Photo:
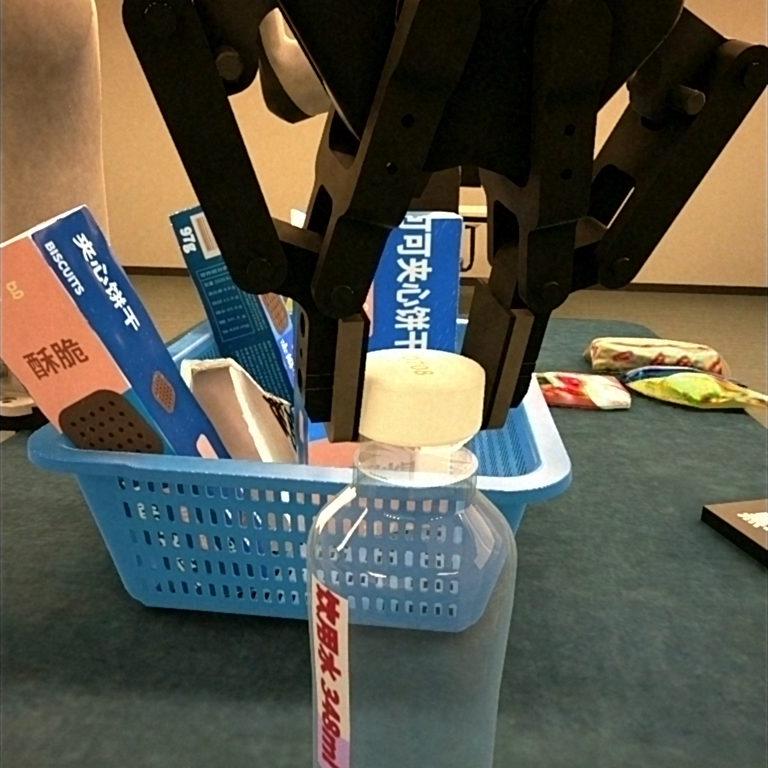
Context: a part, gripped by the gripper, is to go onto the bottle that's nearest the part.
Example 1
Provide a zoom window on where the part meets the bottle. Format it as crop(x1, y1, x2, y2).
crop(330, 320, 530, 520)
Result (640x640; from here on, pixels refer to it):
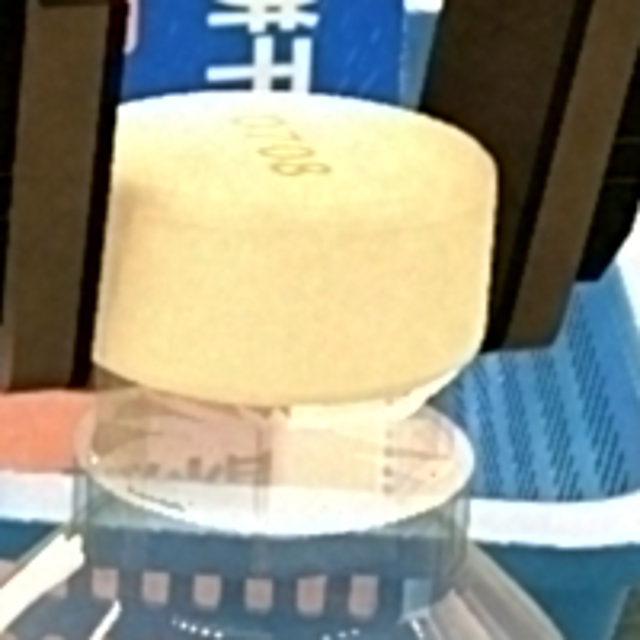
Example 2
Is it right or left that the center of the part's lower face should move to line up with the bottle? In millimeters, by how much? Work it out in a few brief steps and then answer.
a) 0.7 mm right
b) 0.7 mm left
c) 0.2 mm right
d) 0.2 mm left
Leading end at (269, 330), bottle at (276, 358)
Gap along the axis ≈ 1.6 mm
Pushed straight on, it lands at (268, 348)
Its miss has a component of 8.3 px left
Scale that way ≈ 11.83 px/mm
Offset = 8.3 / 11.83 = 0.7 mm
Answer: a
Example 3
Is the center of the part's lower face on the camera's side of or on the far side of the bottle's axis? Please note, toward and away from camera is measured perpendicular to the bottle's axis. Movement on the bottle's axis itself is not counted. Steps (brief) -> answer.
Leading end at (269, 330), bottle at (276, 358)
Gap along the axis ≈ 1.6 mm
Pushed straight on, it lands at (268, 348)
Its miss has a component of 9.9 px away from the camera
Scale that way ≈ 4.29 px/mm
Offset = 9.9 / 4.29 = 2.3 mm
Answer: Far side
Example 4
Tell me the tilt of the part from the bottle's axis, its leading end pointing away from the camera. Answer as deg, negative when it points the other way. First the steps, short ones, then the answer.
If it were straight, the part would be seen about 69° from end-on
It's seen about 69° from end-on
Its rear end leans 69 - 69 = 0°
Answer: 0
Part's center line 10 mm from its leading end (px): (275, 218)
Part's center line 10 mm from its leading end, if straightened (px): (274, 218)
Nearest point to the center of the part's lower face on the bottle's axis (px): (277, 340)
